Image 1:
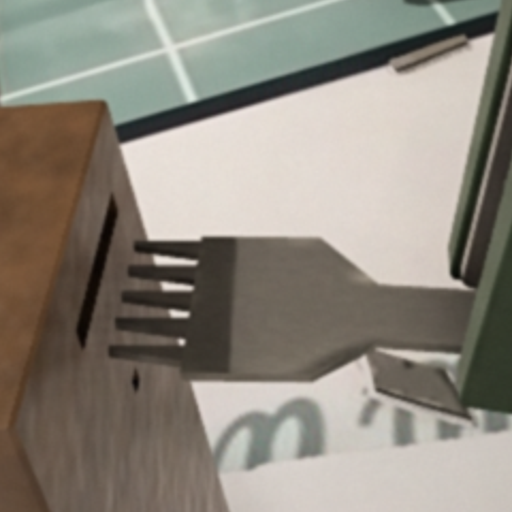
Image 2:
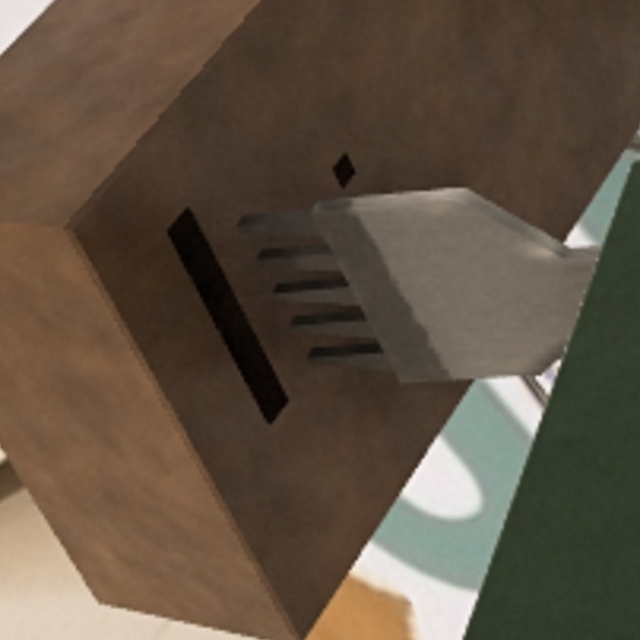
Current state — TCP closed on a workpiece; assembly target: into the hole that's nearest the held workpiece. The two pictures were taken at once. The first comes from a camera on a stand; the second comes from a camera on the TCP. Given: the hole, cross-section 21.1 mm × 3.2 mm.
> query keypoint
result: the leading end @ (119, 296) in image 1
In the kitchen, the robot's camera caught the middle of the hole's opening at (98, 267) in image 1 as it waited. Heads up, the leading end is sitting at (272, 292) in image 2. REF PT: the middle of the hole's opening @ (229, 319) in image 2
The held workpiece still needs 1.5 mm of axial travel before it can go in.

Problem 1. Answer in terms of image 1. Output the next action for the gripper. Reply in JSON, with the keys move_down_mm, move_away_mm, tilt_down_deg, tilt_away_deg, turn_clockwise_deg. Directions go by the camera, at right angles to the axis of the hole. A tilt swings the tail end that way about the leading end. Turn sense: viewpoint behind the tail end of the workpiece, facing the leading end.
{"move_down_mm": -3.2, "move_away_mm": -2.5, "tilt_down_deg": -5, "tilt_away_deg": -7, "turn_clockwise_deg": 3}
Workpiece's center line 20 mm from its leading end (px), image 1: (305, 308)
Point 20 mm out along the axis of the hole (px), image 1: (282, 262)
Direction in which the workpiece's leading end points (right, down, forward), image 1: [-0.97, -0.01, 0.25]
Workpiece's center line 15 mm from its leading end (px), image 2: (434, 286)
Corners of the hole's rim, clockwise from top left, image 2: (188, 204), (289, 400), (269, 428), (165, 231)
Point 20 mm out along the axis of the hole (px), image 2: (435, 342)
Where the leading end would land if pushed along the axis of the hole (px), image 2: (258, 290)
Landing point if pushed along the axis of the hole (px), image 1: (105, 297)
